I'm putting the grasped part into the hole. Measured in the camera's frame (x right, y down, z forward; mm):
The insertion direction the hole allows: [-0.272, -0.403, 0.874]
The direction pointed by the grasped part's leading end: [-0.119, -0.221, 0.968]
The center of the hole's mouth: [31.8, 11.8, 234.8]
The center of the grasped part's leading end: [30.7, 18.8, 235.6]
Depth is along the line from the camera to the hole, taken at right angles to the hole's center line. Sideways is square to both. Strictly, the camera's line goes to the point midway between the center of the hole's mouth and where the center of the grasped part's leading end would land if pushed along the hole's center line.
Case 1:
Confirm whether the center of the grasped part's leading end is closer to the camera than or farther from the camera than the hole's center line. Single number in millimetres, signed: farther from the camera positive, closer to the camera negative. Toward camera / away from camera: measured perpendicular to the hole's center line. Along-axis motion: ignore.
4
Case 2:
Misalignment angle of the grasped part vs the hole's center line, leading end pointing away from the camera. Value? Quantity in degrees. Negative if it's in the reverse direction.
15
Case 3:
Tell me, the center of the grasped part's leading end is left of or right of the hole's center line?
left
